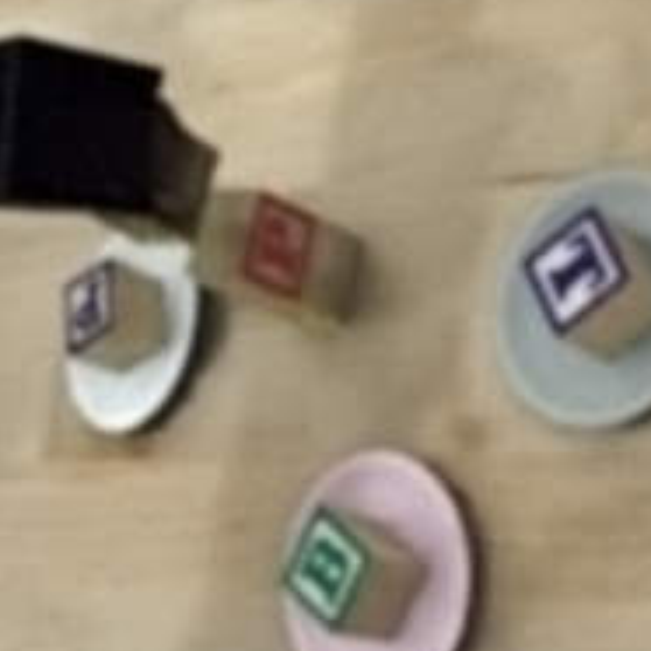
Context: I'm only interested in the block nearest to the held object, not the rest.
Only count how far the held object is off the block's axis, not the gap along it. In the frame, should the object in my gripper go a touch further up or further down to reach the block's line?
down
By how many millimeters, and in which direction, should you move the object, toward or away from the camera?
3.2 mm toward the camera
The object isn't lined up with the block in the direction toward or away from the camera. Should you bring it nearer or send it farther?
Nearer
